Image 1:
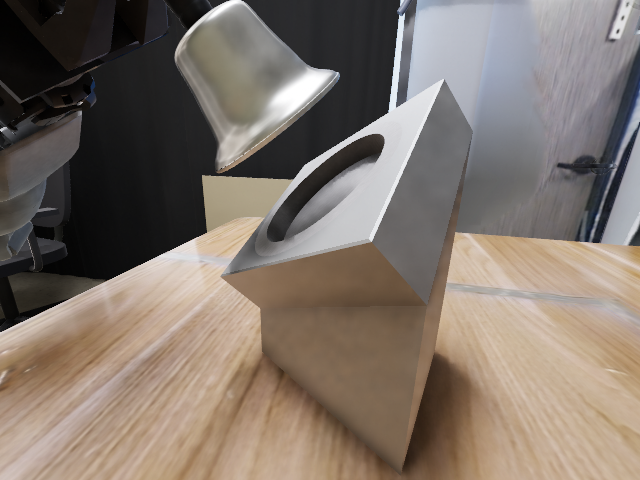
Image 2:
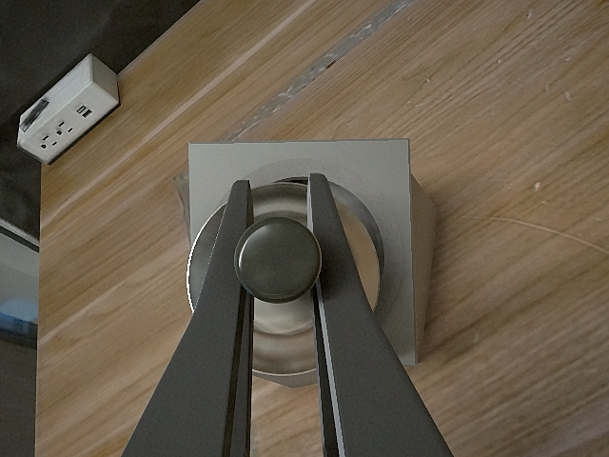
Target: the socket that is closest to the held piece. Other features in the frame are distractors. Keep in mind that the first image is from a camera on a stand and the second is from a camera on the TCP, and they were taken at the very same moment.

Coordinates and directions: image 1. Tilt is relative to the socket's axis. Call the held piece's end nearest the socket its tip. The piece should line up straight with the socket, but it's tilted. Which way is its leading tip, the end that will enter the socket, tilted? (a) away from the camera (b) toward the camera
a
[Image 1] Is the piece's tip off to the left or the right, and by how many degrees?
The left, 5°
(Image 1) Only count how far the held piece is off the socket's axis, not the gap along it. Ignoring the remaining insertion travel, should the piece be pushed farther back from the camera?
No.
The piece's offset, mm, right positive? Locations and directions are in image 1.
3.3 mm
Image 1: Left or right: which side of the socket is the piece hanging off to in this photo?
right
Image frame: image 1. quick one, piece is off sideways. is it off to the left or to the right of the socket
to the right
